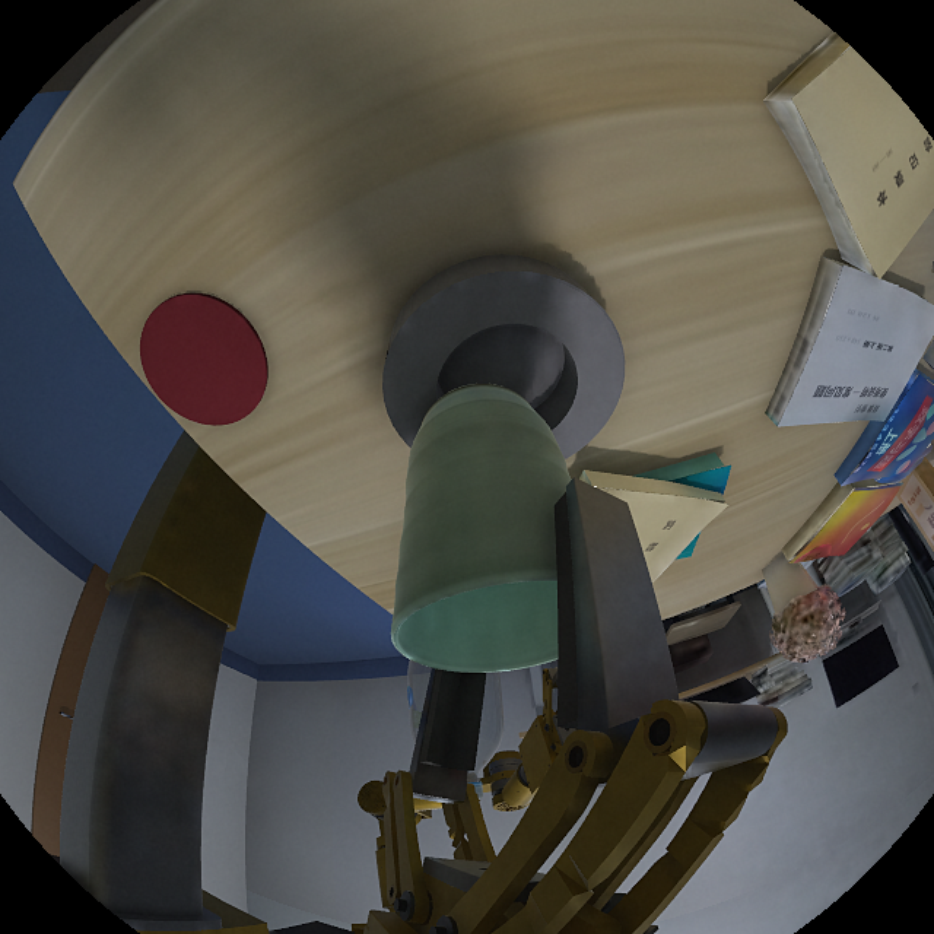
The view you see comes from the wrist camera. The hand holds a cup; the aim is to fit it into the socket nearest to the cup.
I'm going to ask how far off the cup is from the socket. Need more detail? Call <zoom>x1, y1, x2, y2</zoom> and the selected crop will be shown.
<zoom>150, 40, 720, 610</zoom>
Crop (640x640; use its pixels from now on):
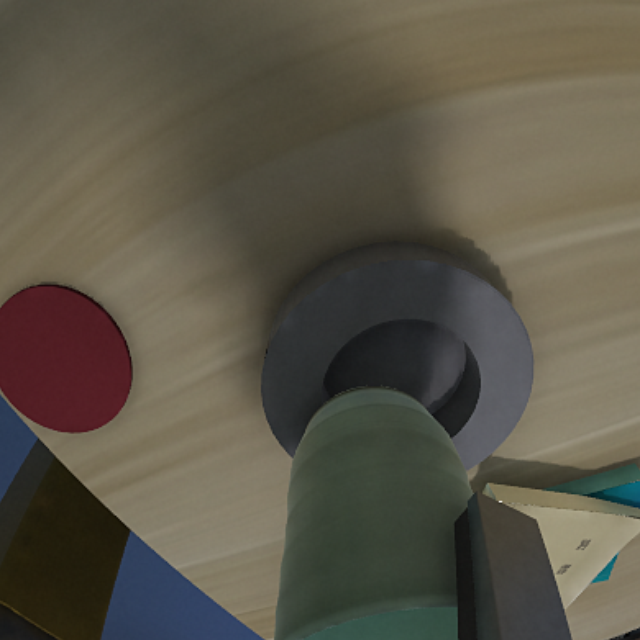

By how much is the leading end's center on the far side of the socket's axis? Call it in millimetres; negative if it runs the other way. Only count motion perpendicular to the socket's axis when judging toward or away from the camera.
18

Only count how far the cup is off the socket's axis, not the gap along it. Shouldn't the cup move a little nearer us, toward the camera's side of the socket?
Yes
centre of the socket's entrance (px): (402, 396)
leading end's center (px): (369, 441)
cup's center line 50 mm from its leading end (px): (381, 523)
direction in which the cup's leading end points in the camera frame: [-0.06, -0.69, 0.72]
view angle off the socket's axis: 35 deg
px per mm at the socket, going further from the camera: 1.8
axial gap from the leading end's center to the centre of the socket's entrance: 5 mm
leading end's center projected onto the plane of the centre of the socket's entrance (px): (368, 434)
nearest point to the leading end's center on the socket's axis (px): (404, 402)
